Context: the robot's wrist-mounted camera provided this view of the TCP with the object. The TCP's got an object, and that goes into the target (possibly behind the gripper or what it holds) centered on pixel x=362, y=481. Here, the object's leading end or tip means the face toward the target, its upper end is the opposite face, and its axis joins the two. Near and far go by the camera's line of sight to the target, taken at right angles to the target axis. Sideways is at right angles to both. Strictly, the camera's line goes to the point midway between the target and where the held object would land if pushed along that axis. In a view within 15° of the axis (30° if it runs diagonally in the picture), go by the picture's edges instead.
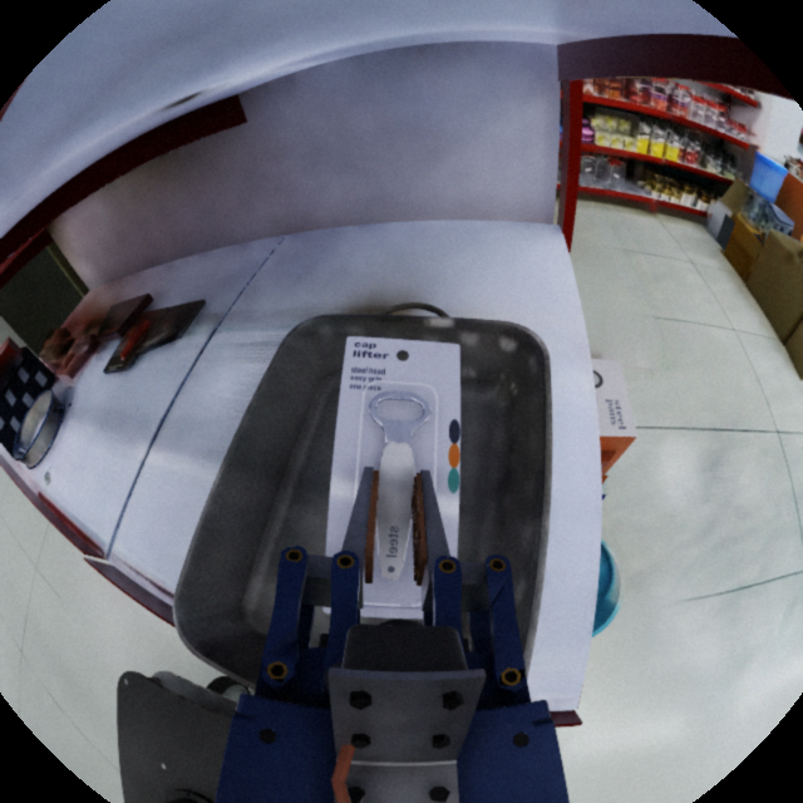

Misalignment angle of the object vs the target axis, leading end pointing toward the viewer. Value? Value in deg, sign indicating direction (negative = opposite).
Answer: -20

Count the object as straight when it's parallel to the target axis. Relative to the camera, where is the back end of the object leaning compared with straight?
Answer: Toward the camera

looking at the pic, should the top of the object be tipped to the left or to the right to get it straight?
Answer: left

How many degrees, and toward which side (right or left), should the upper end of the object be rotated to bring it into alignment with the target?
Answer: 2° to the left

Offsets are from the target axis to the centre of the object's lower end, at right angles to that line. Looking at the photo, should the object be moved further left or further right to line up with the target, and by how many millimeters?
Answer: Further left, 19.6 mm

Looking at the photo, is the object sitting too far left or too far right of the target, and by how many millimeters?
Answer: Too far right, 19.6 mm

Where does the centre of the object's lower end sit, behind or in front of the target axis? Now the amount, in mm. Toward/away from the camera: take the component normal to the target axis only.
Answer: in front, 20.6 mm

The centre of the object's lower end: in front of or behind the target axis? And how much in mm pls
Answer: in front, 20.6 mm

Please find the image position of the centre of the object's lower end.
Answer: (396, 472)

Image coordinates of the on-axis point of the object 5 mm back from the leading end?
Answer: (396, 471)

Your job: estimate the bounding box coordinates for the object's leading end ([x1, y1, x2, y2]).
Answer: [322, 336, 459, 618]

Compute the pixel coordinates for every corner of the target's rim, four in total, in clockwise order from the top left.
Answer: (299, 317), (542, 327), (499, 751), (167, 631)

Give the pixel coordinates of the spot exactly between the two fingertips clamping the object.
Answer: (395, 488)

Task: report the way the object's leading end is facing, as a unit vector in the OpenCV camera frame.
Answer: [-0.05, 0.32, 0.95]

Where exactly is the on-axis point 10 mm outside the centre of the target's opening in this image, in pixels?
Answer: (358, 475)

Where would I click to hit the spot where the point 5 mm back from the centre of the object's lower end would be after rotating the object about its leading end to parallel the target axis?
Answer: (394, 469)

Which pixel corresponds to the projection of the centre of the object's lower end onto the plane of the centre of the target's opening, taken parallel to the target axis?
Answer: (404, 491)
